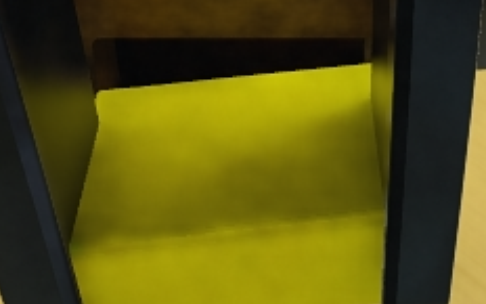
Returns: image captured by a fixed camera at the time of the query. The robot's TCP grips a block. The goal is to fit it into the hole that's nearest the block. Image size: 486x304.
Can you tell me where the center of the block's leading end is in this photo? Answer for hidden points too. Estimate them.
(247, 119)
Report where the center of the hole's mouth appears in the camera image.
(242, 90)
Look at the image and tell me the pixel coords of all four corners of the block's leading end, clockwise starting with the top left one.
(94, 88), (378, 59), (386, 147), (123, 175)
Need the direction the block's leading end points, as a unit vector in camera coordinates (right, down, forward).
[-0.13, -0.66, 0.74]
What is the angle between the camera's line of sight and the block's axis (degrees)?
34 degrees
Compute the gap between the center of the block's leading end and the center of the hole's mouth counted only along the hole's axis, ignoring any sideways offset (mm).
5.4 mm
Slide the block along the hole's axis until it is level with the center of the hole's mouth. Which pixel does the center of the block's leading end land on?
(247, 97)
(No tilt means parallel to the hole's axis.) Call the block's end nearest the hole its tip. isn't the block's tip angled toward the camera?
yes
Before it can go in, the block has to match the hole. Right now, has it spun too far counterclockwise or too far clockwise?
counterclockwise
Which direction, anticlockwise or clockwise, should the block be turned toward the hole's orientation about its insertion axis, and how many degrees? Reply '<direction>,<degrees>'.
clockwise,7
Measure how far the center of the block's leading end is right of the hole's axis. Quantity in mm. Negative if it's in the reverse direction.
+0.6
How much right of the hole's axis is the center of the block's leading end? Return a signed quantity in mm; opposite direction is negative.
+0.6
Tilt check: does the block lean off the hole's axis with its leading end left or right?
Right
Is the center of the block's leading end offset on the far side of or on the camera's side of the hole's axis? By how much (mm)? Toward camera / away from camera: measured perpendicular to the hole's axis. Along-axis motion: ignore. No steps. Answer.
Far side, 0.8 mm
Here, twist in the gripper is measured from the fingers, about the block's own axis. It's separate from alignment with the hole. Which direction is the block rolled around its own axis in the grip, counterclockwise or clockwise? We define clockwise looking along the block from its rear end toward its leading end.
Counterclockwise
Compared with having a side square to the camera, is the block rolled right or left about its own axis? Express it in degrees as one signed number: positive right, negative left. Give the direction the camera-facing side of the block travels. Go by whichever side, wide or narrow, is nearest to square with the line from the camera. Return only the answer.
-12
